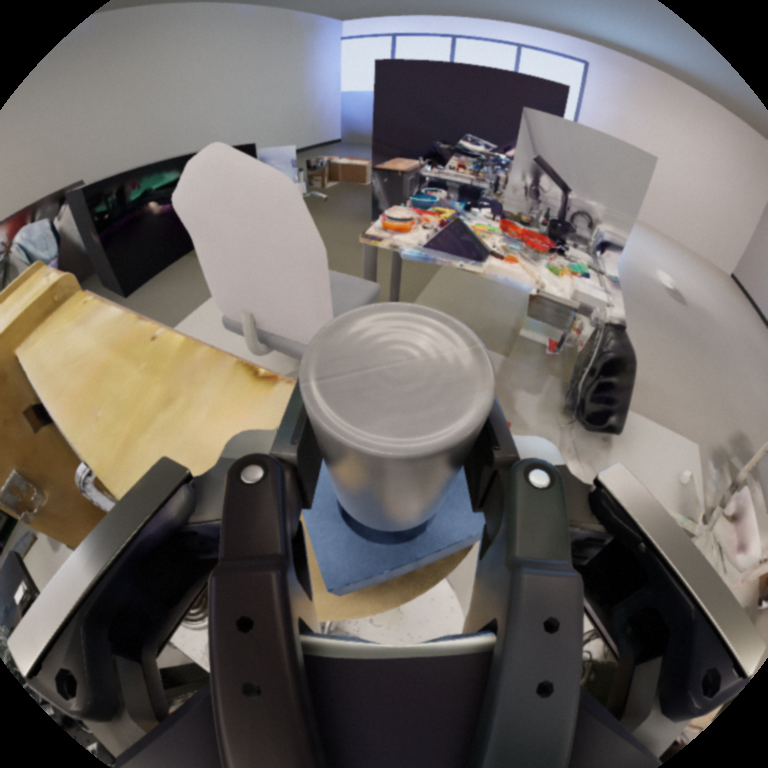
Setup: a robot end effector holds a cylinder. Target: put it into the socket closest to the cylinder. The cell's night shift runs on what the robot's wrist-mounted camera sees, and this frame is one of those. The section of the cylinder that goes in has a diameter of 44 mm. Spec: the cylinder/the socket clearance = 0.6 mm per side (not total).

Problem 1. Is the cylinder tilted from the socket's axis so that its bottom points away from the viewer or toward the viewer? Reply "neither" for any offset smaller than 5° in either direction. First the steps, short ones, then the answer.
If it were straight, the cylinder would be seen about 24° from end-on
It's seen about 22° from end-on
Its upper end leans 24 - 22 = 2° toward the viewer, so its bottom points away from the viewer
So: neither
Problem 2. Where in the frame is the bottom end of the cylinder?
[390, 475]
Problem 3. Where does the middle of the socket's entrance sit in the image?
[388, 493]
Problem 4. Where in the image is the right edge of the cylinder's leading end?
[448, 481]
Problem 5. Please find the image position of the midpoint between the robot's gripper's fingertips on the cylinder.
[394, 391]
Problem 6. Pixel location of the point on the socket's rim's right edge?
[440, 500]
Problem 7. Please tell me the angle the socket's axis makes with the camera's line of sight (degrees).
20°
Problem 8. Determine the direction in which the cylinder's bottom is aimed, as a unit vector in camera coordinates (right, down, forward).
[-0.02, 0.61, 0.79]
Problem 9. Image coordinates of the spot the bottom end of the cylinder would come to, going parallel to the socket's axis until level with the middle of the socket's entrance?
[388, 493]
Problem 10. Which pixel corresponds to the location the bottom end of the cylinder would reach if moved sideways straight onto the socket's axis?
[390, 475]
